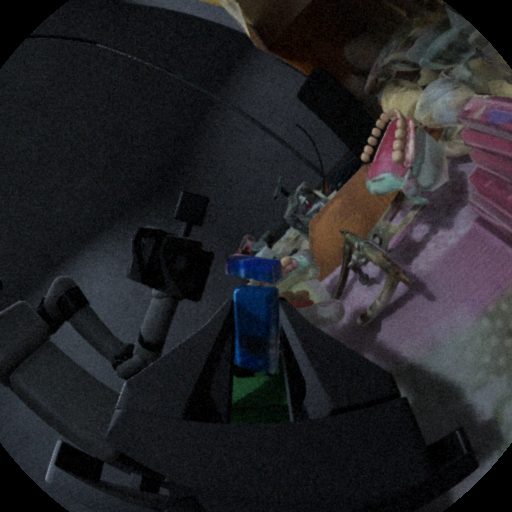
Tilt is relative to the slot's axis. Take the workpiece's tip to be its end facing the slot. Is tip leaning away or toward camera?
toward
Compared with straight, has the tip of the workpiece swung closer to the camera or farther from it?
closer
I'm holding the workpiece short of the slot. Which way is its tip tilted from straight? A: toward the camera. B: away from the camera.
A
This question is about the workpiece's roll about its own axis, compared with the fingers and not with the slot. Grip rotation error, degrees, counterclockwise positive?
-19°
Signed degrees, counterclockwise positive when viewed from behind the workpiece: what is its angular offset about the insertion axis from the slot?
-27
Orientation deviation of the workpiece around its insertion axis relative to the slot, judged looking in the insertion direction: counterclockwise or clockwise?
clockwise
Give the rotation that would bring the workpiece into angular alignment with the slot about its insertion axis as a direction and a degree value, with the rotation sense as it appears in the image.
anticlockwise 27 deg
